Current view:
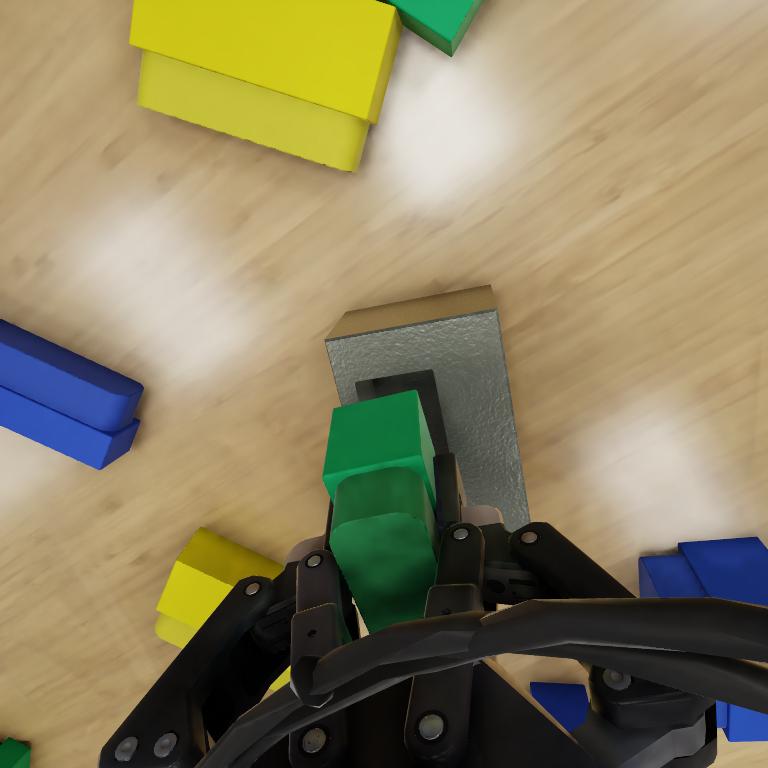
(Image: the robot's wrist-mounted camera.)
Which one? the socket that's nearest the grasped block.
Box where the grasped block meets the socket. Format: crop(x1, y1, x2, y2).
crop(200, 310, 540, 650)
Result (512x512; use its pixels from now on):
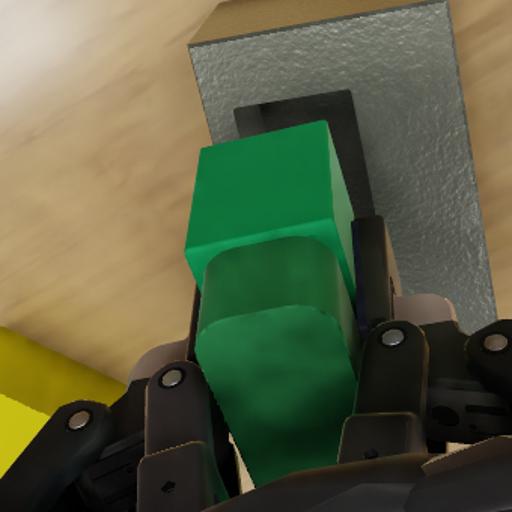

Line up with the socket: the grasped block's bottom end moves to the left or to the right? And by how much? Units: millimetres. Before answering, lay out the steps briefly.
Leading end at [296, 235], socket at [314, 205]
Gap along the axis ≈ 24.4 mm
Pushed straight in, it lands at [304, 193]
Its miss has a component of 11.9 px to the left
Scale that way ≈ 3.57 px/mm
Offset = 11.9 / 3.57 = 3.3 mm
Answer: right, 3.3 mm

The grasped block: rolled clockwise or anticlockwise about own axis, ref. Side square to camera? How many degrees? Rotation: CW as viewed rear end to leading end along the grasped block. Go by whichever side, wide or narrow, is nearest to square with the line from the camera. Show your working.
Across its leading end, its midline runs from [237, 248] to [356, 222]
Square to the camera, that would run from [234, 236] to [357, 234]
So it's rolled about 14° anticlockwise
Answer: anticlockwise, 14°

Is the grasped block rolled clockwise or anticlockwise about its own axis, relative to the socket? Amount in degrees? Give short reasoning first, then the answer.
Across its leading end, its midline runs from [237, 248] to [356, 222]
Matched to the socket, that would run from [236, 245] to [357, 224]
So it's rolled about 3° anticlockwise
Answer: anticlockwise, 3°

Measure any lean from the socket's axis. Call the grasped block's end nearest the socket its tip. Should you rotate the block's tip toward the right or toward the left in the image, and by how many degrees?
Toward the right, 7°

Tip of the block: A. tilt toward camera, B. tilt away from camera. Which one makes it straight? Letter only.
B

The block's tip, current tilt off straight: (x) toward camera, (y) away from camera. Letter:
x

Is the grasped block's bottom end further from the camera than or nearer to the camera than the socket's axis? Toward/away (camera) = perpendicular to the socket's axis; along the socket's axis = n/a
nearer

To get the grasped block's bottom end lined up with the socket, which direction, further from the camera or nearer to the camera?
further

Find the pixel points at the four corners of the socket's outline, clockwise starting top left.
[232, 108], [350, 88], [392, 297], [282, 310]

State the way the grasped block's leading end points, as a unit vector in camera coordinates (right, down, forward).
[0.01, -0.51, 0.86]

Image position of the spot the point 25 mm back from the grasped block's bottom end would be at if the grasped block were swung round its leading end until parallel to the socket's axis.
[285, 288]
